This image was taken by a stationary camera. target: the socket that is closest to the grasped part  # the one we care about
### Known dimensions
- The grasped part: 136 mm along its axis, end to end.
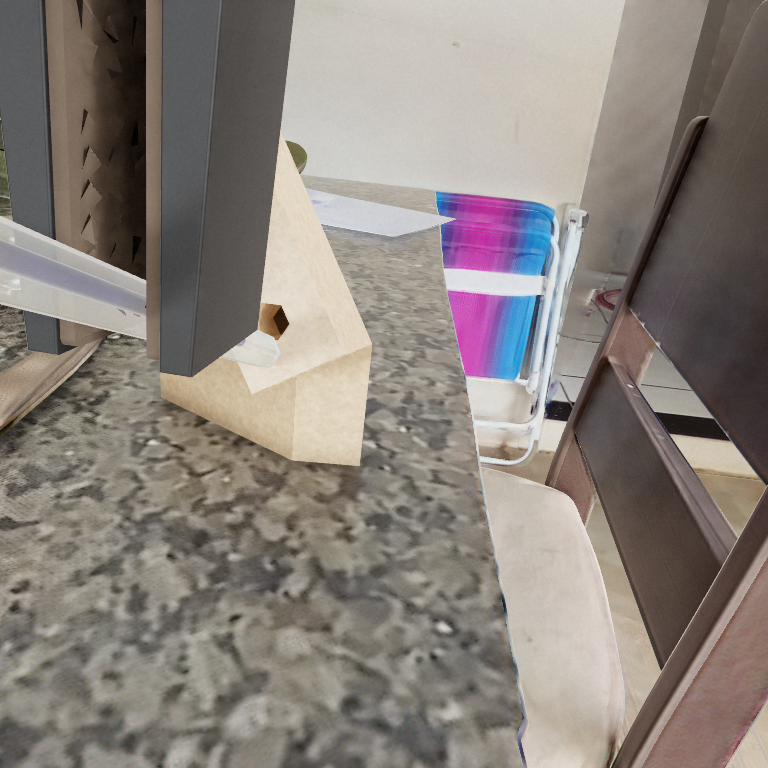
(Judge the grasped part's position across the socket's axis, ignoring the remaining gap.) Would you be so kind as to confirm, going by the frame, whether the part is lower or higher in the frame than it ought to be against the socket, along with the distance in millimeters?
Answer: Lower, 7 mm

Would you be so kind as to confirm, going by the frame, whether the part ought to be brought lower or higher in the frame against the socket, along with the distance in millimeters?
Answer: Higher, 7 mm

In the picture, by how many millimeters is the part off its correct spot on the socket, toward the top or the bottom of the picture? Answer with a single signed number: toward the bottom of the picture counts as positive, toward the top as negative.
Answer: +7 mm

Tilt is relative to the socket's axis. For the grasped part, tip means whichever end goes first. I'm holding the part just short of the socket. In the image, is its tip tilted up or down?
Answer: Down

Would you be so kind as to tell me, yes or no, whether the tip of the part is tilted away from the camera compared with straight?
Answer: Yes

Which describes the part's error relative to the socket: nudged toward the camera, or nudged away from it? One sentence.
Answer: It's nudged away from the camera.

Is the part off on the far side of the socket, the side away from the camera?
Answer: Yes
